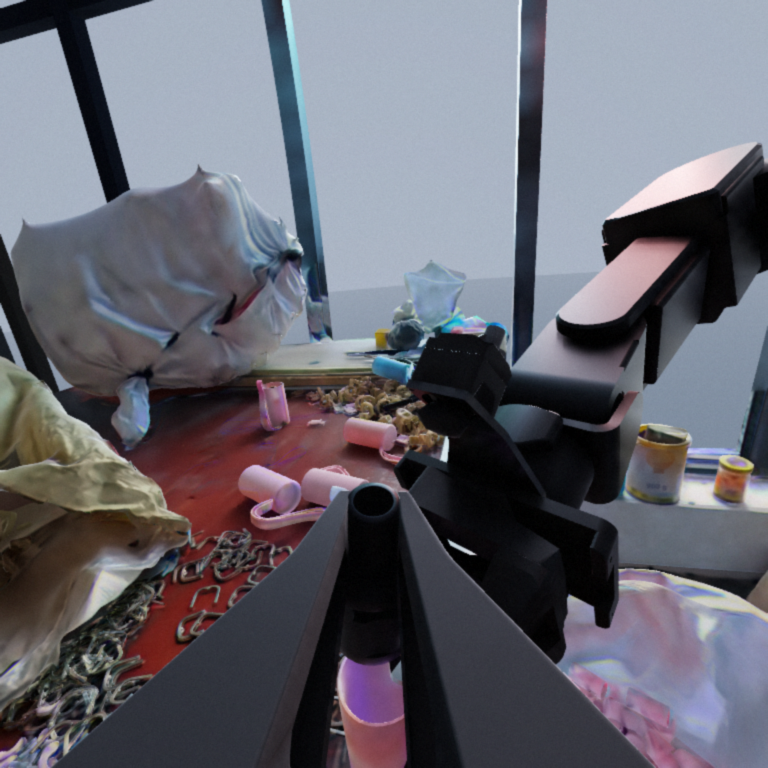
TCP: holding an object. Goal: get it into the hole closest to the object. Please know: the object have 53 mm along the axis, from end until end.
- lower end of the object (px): (372, 619)
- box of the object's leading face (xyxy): [330, 580, 414, 667]
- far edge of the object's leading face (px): (368, 580)
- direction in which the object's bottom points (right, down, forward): [-0.02, 0.88, 0.48]
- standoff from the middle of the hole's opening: 28.8 mm
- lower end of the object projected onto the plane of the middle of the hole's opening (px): (380, 681)
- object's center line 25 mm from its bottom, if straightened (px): (364, 557)
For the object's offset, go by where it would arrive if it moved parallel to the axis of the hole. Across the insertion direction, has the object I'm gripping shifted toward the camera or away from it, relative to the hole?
It has shifted toward the camera.
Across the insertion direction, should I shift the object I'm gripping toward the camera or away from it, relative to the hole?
I should shift it away from the camera.
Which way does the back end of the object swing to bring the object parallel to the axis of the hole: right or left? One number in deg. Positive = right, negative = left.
-4.3
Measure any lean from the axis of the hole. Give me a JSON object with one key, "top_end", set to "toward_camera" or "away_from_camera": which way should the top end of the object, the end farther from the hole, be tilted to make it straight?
{"top_end": "away_from_camera"}
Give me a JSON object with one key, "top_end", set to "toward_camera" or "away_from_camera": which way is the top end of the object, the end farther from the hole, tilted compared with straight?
{"top_end": "toward_camera"}
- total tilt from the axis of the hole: 11.7°
